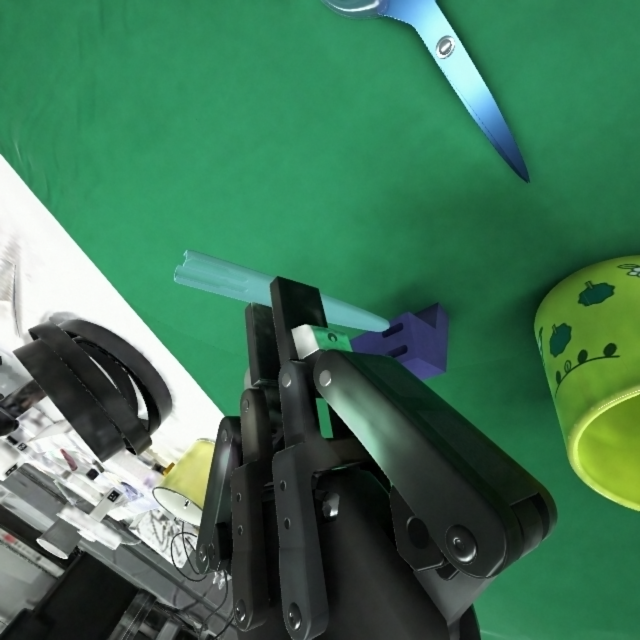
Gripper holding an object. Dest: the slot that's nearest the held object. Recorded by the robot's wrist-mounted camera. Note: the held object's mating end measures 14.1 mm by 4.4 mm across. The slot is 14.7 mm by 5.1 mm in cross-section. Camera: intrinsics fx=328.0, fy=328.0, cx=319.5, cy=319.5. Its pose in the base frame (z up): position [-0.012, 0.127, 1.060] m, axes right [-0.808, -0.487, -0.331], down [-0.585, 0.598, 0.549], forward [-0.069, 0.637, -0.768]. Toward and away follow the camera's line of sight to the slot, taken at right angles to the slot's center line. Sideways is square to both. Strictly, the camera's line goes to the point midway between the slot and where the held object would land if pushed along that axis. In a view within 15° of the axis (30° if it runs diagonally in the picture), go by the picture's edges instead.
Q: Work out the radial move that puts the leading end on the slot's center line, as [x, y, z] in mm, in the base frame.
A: [-0.4, -0.4, 0.5]

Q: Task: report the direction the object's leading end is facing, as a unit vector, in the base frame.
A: [-0.80, 0.12, -0.59]

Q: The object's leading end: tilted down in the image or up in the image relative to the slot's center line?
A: Up

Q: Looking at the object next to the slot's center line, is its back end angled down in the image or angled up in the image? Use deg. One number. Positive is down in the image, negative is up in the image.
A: +9

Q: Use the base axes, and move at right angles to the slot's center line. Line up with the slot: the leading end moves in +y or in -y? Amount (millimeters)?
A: 0.4 mm -y

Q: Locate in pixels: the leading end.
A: (387, 327)

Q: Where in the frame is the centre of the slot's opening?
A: (392, 330)

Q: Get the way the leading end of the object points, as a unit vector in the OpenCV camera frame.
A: [0.78, 0.21, 0.59]

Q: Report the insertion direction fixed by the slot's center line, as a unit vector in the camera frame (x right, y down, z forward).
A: [0.73, 0.35, 0.59]

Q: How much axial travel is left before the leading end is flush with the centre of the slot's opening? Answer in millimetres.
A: 4.0 mm

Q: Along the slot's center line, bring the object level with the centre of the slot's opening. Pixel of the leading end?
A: (391, 329)

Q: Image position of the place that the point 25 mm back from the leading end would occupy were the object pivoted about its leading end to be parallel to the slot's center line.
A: (358, 311)
